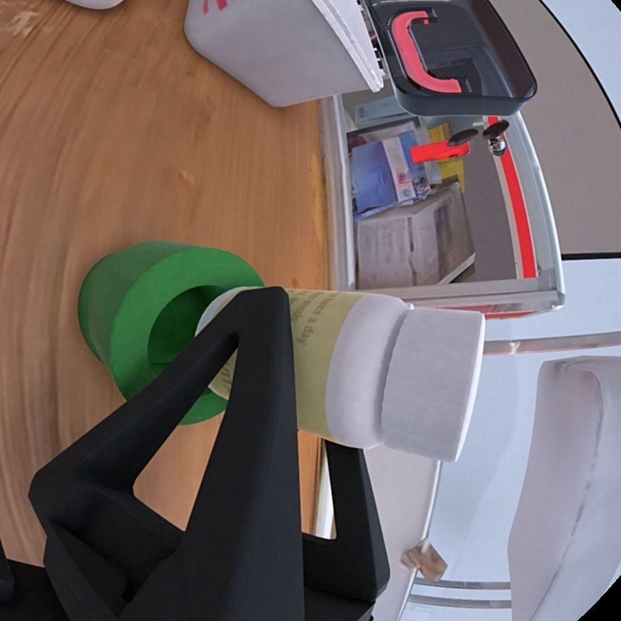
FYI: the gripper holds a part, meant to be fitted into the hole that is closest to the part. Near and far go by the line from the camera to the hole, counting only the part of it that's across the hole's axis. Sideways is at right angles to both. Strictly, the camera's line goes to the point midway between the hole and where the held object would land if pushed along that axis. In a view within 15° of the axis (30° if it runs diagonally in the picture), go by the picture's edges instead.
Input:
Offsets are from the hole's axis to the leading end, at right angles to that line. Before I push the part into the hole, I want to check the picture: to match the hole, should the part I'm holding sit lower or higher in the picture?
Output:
lower
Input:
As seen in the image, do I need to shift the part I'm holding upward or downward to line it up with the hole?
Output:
downward
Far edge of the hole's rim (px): (240, 365)
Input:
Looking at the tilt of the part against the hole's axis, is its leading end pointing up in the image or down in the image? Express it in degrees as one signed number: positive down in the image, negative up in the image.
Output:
10
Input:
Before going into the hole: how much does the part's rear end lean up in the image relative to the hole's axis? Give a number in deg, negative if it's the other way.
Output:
10
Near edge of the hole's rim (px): (157, 316)
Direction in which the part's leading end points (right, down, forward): [-0.75, -0.05, 0.66]
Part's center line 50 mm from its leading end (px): (374, 372)
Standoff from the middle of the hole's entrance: 4.1 mm
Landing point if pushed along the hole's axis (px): (228, 338)
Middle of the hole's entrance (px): (203, 344)
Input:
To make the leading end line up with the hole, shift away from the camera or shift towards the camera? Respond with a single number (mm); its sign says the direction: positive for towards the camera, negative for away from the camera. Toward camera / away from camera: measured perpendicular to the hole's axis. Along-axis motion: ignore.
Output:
8.2
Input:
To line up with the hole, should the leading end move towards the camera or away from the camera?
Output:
Towards
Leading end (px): (235, 341)
